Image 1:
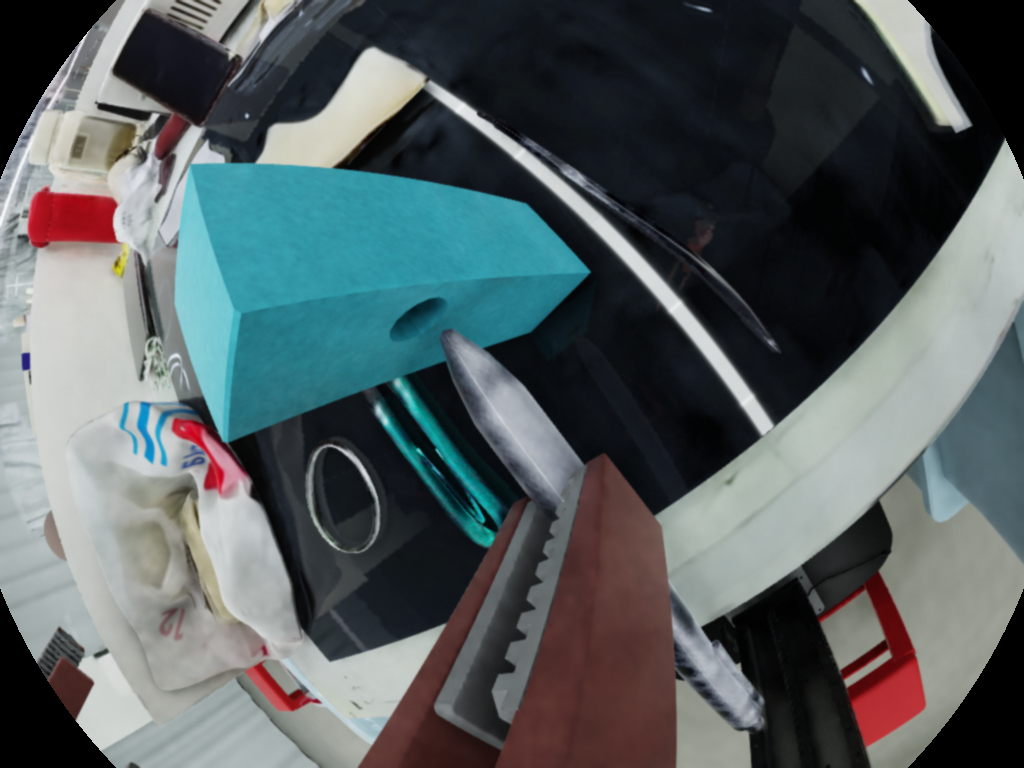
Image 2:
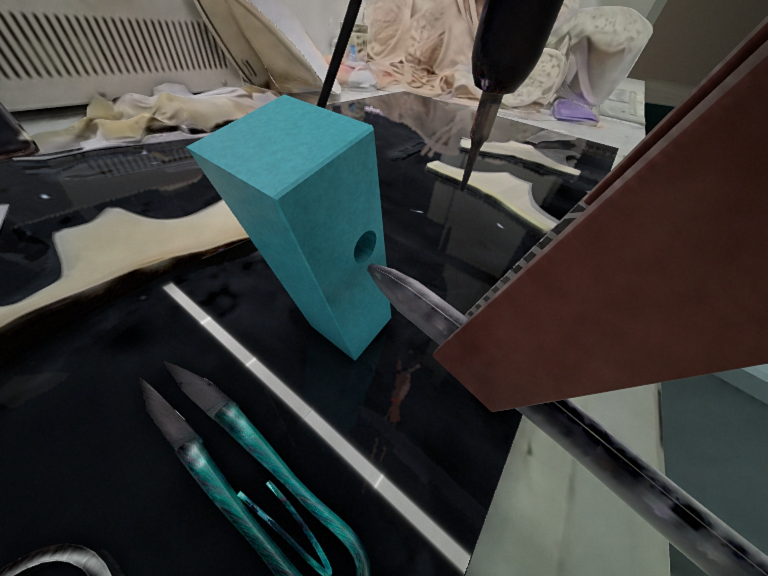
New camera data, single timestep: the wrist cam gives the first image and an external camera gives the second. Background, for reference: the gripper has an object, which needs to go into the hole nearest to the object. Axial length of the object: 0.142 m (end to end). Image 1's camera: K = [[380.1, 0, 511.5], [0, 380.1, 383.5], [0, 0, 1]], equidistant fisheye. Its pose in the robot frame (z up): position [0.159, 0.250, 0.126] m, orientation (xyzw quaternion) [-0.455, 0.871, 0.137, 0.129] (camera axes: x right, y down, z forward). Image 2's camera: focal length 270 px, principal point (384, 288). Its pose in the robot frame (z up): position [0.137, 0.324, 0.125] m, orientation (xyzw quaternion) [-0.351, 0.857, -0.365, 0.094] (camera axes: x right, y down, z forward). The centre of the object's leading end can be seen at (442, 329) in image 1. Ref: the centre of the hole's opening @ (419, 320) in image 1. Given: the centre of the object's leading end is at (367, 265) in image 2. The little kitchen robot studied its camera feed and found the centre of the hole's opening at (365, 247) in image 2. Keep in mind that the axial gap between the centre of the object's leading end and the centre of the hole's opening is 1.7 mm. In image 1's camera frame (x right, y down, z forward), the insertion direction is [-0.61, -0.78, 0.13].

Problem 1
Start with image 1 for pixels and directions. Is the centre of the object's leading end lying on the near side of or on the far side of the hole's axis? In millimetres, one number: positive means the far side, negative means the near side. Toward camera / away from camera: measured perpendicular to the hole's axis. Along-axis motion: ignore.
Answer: +5.6
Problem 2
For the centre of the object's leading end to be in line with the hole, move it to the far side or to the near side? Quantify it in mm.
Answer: Near side, 5.6 mm
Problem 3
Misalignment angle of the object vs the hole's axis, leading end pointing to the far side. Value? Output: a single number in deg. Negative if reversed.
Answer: -7
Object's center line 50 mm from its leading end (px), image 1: (610, 548)
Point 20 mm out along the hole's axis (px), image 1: (494, 420)
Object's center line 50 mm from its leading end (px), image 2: (508, 377)
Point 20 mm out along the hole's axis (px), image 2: (421, 279)
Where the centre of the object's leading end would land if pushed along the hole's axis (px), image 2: (363, 262)
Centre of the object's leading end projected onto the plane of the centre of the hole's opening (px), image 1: (437, 322)
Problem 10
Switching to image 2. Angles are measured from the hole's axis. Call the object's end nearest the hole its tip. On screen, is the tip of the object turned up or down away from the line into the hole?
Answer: up
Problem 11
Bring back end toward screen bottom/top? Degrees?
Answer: Toward screen top, 7°
